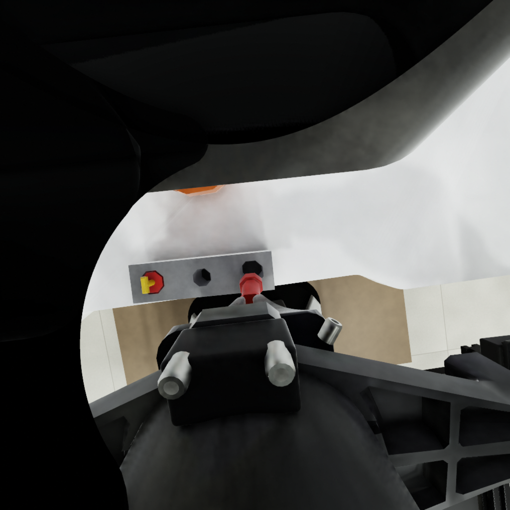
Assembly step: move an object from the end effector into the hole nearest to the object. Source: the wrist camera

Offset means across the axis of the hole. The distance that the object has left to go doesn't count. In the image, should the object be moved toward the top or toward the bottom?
Top

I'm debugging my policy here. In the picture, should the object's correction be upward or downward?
Upward

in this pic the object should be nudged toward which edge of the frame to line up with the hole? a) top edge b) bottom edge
a

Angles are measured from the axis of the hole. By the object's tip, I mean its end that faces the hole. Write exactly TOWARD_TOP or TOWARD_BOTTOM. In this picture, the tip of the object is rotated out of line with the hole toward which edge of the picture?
TOWARD_TOP

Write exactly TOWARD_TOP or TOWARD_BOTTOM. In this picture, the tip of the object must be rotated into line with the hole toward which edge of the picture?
TOWARD_BOTTOM

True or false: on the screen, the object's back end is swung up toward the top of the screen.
False
